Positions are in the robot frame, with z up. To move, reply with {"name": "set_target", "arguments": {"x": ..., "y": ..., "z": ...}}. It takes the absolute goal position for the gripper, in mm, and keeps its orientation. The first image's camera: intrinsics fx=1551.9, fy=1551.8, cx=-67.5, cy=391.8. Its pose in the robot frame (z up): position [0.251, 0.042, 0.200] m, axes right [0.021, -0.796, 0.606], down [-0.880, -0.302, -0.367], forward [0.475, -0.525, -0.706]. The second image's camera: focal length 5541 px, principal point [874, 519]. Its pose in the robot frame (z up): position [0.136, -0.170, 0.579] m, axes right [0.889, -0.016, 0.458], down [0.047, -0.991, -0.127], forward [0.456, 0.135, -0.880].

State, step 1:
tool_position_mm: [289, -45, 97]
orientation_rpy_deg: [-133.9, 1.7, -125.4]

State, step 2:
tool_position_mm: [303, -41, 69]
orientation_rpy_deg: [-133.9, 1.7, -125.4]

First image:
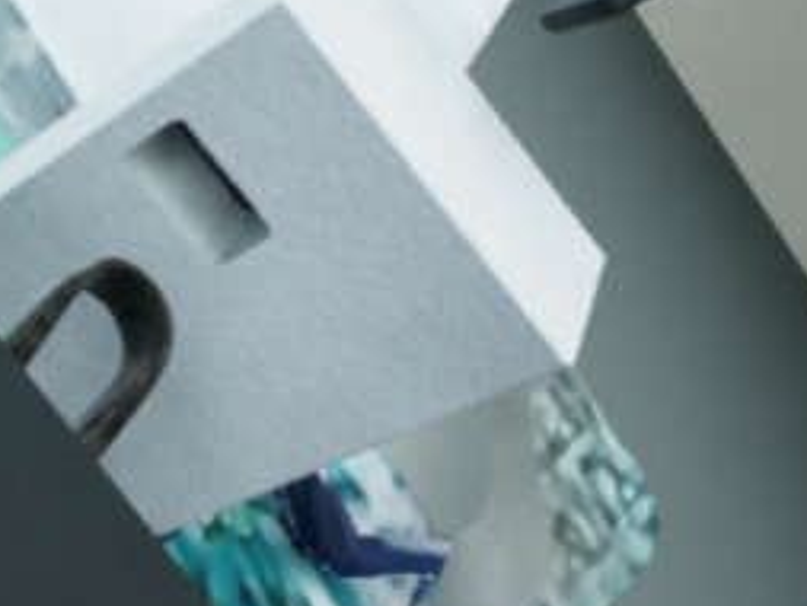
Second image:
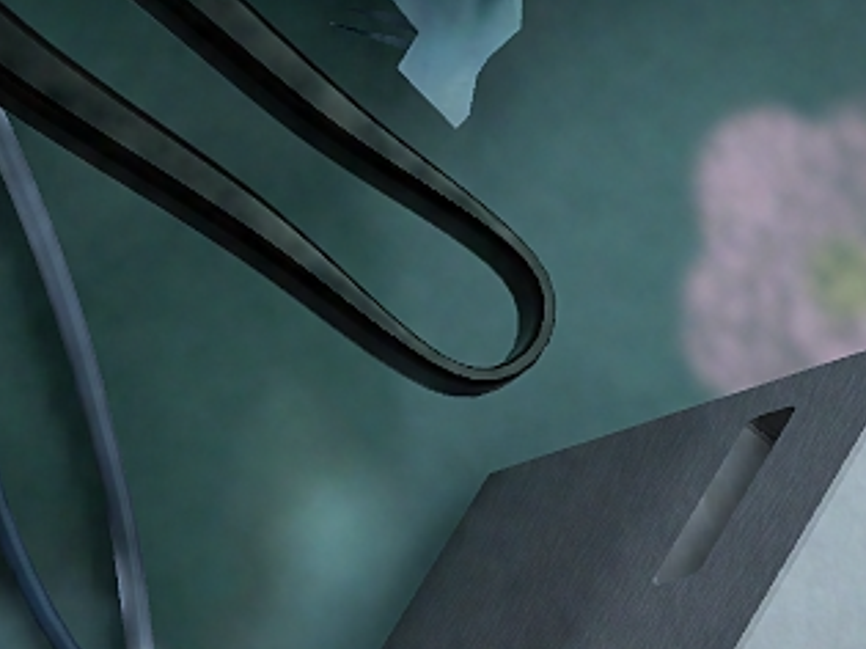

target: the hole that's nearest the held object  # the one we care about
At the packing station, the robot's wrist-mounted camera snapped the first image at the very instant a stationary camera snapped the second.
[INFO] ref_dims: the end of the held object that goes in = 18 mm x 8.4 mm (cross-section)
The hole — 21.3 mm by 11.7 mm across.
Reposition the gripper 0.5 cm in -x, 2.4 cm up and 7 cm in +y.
{"name": "set_target", "arguments": {"x": 298, "y": 29, "z": 93}}

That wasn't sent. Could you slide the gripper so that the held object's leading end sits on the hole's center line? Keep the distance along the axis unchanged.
{"name": "set_target", "arguments": {"x": 303, "y": -40, "z": 69}}
